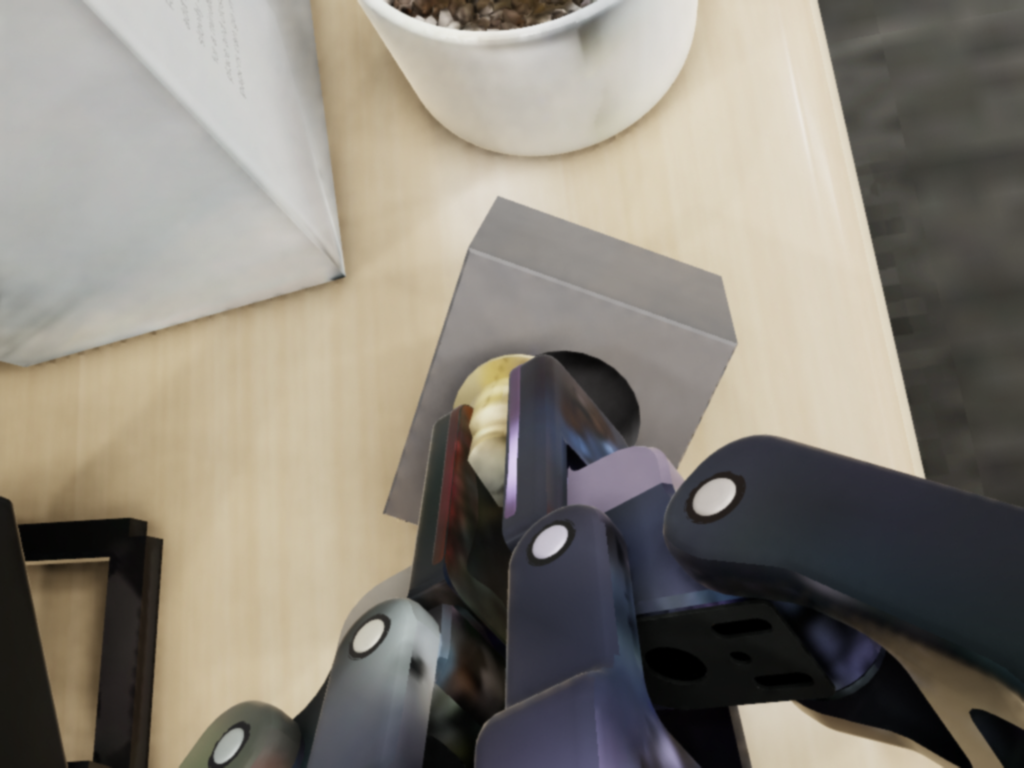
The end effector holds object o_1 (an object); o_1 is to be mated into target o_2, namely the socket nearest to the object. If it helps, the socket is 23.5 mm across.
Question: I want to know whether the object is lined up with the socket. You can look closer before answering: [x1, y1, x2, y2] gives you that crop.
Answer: [370, 230, 760, 620]
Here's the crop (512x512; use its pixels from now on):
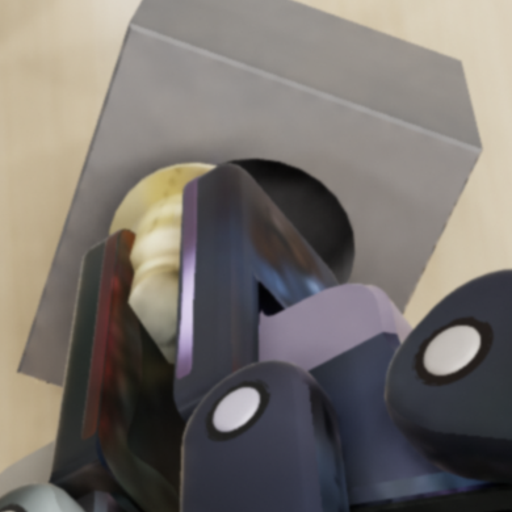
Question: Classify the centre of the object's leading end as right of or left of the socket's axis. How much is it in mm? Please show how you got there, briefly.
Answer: Leading end at [197, 249], socket at [256, 248]
Gap along the axis ≈ 3.3 mm
Pushed straight in, it lands at [200, 236]
Its miss has a component of 57.2 px left
Scale that way ≈ 8.3 px/mm
Offset = 57.2 / 8.3 = 6.9 mm
Answer: 6.9 mm left
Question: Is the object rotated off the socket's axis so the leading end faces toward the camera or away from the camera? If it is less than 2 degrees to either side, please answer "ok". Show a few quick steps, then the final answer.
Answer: If it were straight, the object would be seen about 28° from end-on
It's seen about 20° from end-on
Its back end leans 28 - 20 = 8° toward the camera, so its leading end points away from the camera
Answer: away
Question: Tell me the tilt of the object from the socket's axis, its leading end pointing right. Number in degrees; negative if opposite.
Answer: 4
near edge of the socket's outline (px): [275, 160]
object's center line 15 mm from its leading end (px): [174, 292]
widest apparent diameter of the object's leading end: 177 px
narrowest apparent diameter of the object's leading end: 164 px
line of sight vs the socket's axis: 27 degrees
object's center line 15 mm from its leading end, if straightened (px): [181, 312]
